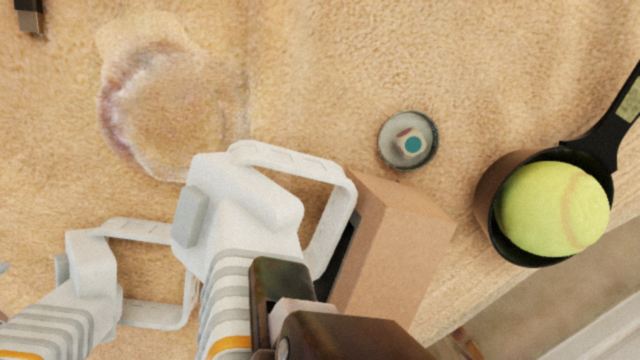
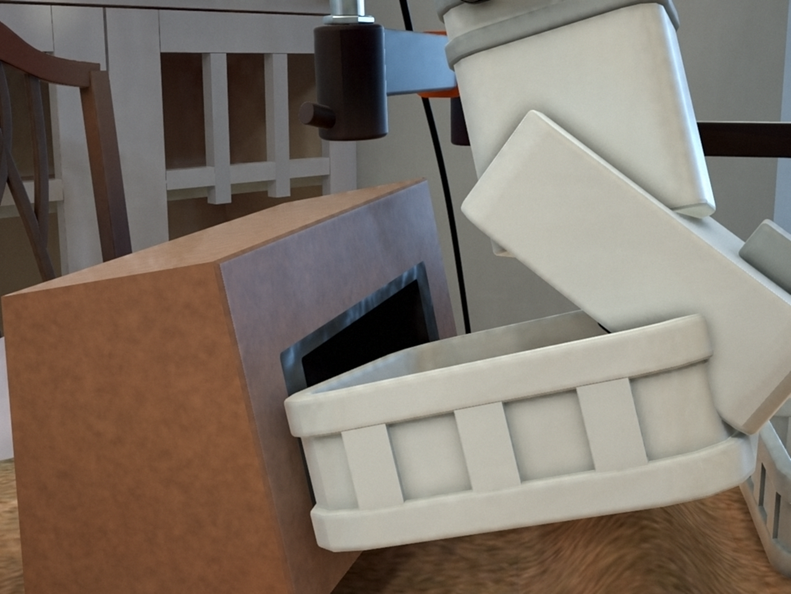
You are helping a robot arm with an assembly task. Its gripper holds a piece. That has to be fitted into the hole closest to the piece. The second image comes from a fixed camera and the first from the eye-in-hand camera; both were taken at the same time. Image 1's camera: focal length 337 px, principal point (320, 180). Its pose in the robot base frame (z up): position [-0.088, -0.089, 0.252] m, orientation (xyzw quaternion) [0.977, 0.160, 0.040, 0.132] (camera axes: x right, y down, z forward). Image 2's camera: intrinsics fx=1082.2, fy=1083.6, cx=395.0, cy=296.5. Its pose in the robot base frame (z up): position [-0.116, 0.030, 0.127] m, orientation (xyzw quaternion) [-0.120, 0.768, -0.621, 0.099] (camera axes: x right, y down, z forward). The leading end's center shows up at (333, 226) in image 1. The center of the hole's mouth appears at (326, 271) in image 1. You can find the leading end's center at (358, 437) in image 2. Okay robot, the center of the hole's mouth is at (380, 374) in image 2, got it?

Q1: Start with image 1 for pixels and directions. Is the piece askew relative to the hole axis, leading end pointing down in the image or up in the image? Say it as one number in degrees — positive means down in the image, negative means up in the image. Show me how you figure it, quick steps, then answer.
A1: Leading end at (333, 226)
50 mm back along its center line: (258, 212)
If it were straight, that would be at (257, 209)
The difference has a component of 3.0 px down in the image
At about 1.71 px/mm, that's 3.0 / 1.71 = 1.8 mm
Its back end leans asin(1.8 / 50) = 2° that way, so its leading end points up in the image
Answer: -2

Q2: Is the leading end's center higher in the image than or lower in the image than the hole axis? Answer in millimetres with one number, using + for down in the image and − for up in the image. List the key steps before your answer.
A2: Leading end at (333, 226), hole at (326, 271)
Gap along the axis ≈ 4.2 mm
Pushed straight in, it lands at (339, 227)
Its miss has a component of 45.7 px up in the image
Scale that way ≈ 1.58 px/mm
Offset = 45.7 / 1.58 = 28.9 mm
Answer: -28.9

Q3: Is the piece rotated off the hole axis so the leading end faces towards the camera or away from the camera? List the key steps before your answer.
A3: If it were straight, the piece would be seen about 68° from end-on
It's seen about 64° from end-on
Its back end leans 68 - 64 = 4° towards the camera, so its leading end points away from the camera
Answer: away

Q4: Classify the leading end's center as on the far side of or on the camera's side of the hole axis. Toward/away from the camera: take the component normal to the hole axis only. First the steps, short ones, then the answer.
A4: Image 1: leading end at (333, 226), hole at (326, 271)
Image 2: leading end at (358, 437), hole at (380, 374)
Let g be the gap along the axis, d the offset away from image 1's camera, and s the offset downward in image 1
s ≈ -29.0 mm
In image 1 it looks 0.0 mm out along the axis: 0.93 g + 0.38 d + 0.03 s = 0.0
In image 2 it looks 12.1 mm across the axis (down is positive): 0.77 d - 0.64 s = 12.1
Solving: g = 4.4 mm, d = -8.4 mm
Answer: camera's side

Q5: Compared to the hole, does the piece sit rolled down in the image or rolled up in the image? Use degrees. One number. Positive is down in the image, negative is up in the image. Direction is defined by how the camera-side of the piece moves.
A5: +7

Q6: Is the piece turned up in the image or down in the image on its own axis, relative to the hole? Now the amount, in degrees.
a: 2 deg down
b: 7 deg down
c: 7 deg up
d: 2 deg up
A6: b

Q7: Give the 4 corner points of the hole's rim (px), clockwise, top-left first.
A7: (340, 208), (354, 228), (312, 337), (304, 307)

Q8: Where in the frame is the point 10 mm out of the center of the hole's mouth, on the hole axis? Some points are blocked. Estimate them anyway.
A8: (312, 269)

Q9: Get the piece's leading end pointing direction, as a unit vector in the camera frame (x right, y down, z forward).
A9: [0.90, 0.22, 0.38]

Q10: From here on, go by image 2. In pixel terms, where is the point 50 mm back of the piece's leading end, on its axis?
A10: (599, 392)

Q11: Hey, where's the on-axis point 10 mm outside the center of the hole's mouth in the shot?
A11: (421, 369)

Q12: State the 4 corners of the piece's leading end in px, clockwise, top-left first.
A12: (276, 400), (393, 351), (420, 465), (311, 548)

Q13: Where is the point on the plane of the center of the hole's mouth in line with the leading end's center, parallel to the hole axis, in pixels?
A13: (339, 439)

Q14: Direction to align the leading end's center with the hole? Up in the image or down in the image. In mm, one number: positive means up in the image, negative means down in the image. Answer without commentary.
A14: +12.8

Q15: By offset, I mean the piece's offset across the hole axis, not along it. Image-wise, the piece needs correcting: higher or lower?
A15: Higher

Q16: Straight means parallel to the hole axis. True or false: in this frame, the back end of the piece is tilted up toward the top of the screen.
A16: True

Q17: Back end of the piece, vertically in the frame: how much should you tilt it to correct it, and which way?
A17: 5°, down

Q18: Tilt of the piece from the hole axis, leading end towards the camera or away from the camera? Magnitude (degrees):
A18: away, 1 deg

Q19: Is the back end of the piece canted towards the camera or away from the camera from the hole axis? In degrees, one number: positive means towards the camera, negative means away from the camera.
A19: +1
